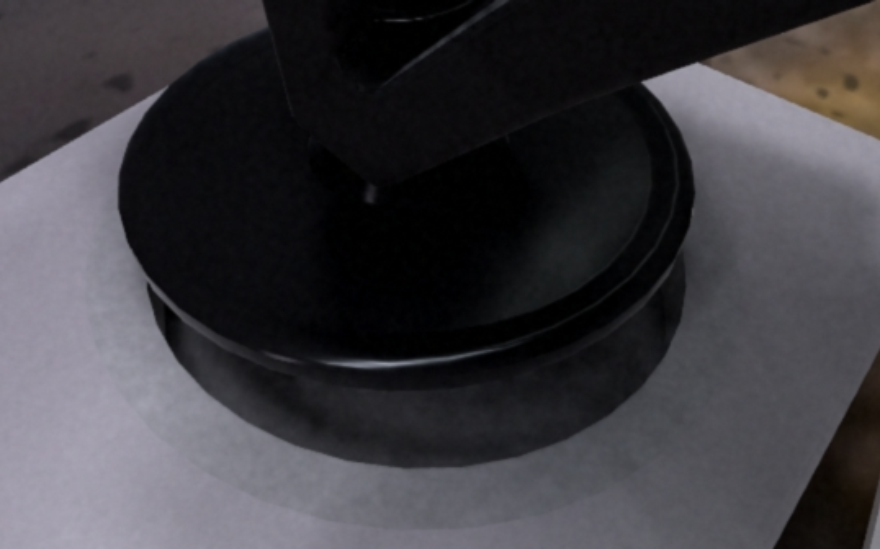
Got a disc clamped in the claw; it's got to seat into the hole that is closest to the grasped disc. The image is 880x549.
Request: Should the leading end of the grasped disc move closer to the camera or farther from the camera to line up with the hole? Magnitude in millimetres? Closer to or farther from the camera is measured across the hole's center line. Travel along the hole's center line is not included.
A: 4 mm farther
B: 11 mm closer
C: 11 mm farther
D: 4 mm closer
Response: D
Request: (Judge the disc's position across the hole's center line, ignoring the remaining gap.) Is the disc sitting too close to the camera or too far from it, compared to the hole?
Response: Too far
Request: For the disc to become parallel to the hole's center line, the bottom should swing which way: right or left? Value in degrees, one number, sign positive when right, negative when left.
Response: -2
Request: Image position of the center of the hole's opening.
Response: (421, 236)
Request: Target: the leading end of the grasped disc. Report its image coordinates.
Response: (409, 170)
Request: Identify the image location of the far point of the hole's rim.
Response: (424, 81)
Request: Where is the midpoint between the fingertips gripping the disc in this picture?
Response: (391, 103)
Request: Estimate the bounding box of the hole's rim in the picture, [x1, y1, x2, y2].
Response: [146, 81, 683, 468]
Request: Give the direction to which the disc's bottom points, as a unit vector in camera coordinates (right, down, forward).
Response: [-0.02, 0.58, 0.81]
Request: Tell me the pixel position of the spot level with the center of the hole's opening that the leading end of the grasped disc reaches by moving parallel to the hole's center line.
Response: (409, 219)
